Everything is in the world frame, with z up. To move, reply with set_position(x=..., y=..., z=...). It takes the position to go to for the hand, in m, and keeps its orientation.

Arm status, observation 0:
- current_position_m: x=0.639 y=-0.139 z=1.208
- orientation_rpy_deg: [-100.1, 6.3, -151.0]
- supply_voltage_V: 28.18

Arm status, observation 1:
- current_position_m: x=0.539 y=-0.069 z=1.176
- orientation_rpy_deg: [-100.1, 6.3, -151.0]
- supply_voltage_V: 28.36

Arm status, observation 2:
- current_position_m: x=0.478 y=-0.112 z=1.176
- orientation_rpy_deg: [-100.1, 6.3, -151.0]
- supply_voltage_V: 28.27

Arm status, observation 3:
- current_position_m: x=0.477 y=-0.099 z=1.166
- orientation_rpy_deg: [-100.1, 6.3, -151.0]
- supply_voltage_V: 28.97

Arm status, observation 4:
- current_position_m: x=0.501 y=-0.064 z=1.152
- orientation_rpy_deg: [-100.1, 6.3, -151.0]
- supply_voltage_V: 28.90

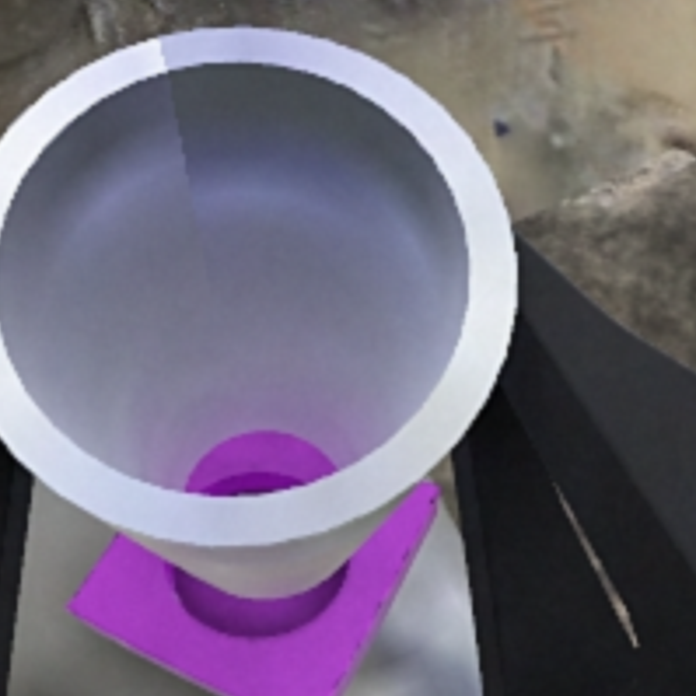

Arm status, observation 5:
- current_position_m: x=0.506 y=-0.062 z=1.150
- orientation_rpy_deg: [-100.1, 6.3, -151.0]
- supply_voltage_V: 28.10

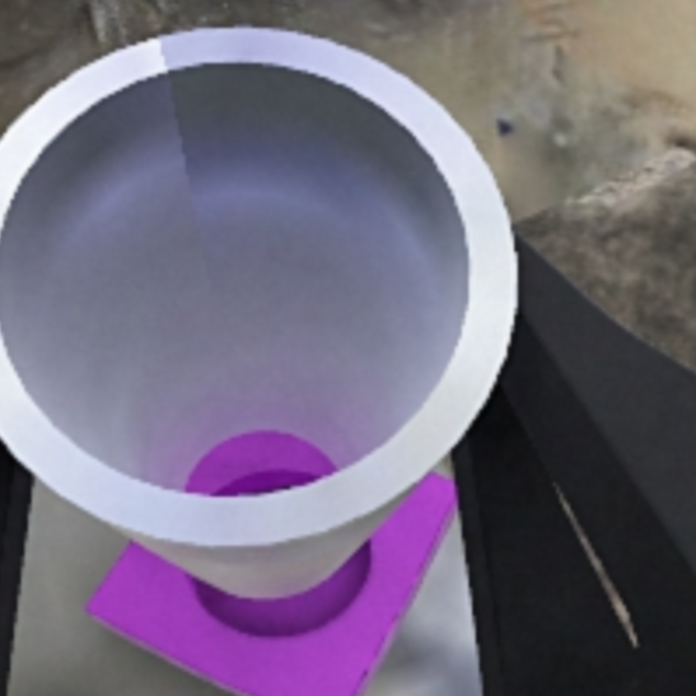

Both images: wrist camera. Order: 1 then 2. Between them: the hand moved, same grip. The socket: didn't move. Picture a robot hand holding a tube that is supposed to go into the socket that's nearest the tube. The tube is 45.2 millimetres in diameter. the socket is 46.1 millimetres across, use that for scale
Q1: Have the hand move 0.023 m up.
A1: set_position(x=0.506, y=-0.062, z=1.173)
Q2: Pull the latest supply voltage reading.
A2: 28.10 V
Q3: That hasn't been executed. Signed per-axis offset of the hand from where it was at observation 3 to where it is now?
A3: x=0.029 y=0.037 z=-0.016
